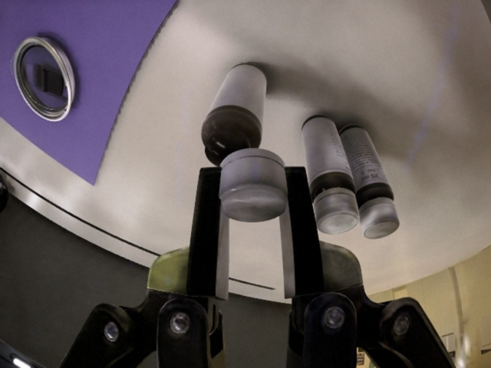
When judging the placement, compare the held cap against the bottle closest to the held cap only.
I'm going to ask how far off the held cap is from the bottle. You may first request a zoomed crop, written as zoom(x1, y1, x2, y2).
zoom(190, 100, 340, 250)
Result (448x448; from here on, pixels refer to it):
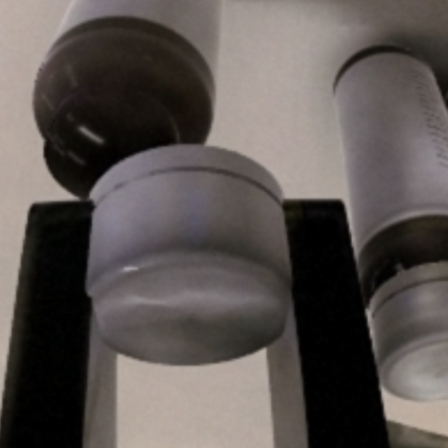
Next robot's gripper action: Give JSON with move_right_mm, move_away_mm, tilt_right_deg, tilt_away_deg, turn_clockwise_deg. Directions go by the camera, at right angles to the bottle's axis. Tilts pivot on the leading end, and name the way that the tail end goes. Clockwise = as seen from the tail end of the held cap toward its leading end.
{"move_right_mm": -9.8, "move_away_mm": 2.7, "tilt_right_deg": -7, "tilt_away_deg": -2, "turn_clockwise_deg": 0}
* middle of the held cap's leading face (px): (186, 213)
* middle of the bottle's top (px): (108, 161)
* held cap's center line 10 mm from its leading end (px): (189, 290)
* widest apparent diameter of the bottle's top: 134 px
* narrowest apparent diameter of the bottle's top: 97 px
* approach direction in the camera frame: [0.11, -0.76, 0.64]
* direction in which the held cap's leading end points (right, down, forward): [-0.01, -0.80, 0.60]
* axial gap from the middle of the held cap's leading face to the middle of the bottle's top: 9 mm
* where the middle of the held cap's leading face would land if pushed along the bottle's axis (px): (192, 160)
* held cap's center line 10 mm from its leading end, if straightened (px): (177, 287)
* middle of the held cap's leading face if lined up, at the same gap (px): (94, 212)
